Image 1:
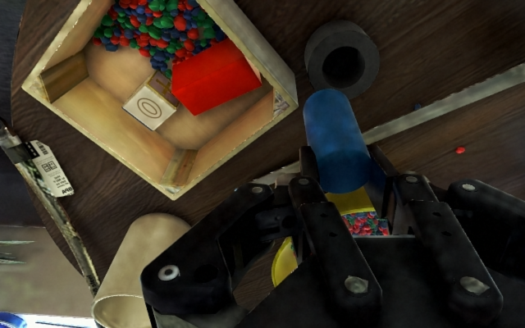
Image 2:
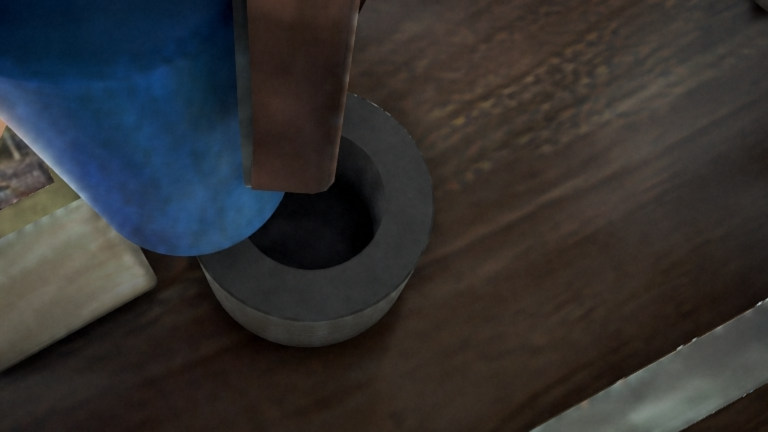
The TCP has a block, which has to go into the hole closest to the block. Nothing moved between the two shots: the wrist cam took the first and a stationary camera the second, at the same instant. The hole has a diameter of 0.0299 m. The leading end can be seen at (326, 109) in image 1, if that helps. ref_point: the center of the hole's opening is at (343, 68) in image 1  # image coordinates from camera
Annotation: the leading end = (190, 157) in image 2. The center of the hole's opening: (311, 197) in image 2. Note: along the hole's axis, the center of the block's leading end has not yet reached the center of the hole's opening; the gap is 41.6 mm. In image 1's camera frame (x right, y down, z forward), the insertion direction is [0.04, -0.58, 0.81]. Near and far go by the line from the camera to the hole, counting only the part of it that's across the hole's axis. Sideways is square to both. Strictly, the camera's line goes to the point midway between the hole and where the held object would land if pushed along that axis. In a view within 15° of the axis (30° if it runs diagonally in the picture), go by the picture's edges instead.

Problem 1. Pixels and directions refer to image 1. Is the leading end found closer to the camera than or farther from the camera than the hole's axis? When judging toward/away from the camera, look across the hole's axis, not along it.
farther
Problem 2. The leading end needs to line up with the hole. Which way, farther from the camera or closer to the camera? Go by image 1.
closer
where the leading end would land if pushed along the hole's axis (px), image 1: (318, 84)
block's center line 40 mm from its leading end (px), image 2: (132, 21)
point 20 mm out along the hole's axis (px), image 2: (313, 159)
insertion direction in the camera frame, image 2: [-0.11, 0.31, 0.94]
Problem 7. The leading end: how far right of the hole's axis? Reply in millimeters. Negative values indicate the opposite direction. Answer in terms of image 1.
-20
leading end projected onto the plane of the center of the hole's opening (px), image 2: (218, 239)
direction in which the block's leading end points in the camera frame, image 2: [-0.11, 0.24, 0.96]
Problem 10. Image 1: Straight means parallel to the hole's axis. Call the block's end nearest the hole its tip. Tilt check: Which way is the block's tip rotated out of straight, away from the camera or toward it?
The tip is rotated 4° toward the camera.
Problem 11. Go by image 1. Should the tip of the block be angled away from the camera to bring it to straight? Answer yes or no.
yes
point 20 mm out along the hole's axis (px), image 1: (348, 78)
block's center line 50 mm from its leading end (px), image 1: (339, 160)
